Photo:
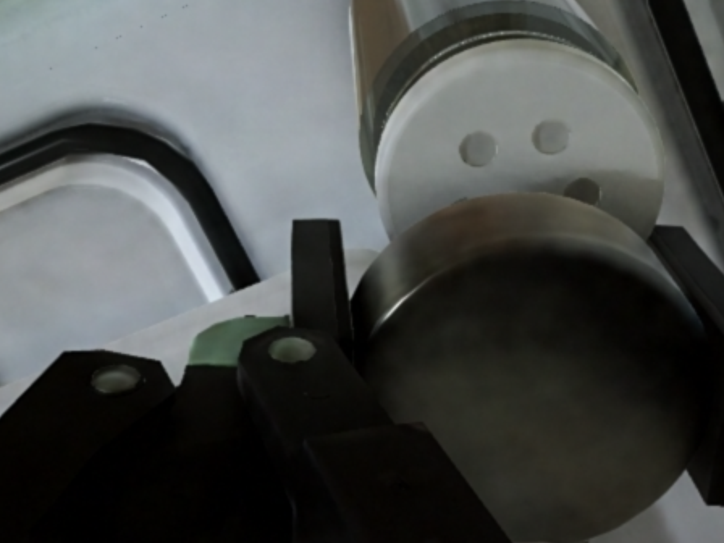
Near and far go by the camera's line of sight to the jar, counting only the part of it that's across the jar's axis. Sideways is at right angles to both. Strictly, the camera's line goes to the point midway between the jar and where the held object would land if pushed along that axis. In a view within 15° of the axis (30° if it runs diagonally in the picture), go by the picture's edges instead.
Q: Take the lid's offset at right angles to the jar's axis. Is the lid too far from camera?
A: Yes
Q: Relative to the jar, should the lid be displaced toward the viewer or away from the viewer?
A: Toward the viewer
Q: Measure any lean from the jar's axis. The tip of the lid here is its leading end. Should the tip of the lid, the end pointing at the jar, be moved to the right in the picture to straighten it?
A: Yes
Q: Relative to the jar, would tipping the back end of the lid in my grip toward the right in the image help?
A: No
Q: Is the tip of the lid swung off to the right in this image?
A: No.
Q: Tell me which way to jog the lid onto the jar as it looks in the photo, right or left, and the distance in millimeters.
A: Right, 8.1 millimeters
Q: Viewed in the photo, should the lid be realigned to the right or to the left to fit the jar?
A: Right
